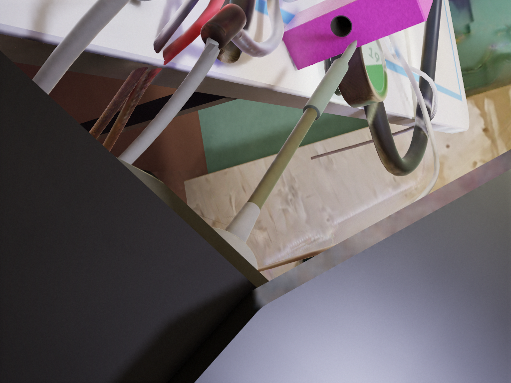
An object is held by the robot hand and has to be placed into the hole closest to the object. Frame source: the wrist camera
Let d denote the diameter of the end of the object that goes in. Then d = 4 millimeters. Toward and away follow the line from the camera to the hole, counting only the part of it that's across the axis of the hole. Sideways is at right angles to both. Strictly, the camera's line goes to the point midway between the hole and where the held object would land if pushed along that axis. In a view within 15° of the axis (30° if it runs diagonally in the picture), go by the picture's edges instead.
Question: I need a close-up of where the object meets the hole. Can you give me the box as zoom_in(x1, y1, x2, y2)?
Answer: zoom_in(310, 0, 410, 100)
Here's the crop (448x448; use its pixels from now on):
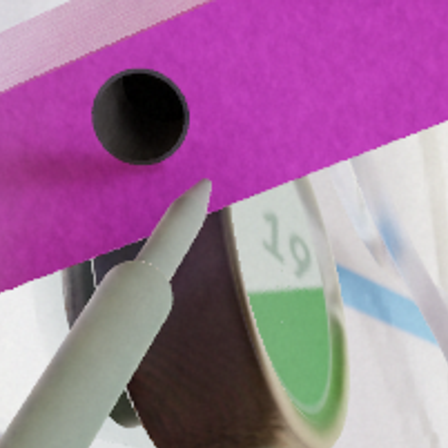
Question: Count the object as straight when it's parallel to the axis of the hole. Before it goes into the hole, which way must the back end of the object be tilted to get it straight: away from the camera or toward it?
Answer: The back end must be tilted 3° toward the camera.
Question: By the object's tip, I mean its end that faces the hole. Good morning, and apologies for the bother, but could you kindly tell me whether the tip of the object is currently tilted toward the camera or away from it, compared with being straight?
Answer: Toward
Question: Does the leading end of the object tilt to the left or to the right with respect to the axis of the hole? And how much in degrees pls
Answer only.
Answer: 1° right
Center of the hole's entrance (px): (140, 117)
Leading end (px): (205, 183)
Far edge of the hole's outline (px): (118, 154)
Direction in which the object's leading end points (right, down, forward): [0.38, -0.60, 0.70]
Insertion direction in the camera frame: [0.34, -0.58, 0.74]
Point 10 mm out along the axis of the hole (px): (119, 150)
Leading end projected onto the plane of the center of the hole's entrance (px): (217, 162)
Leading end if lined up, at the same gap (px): (127, 137)
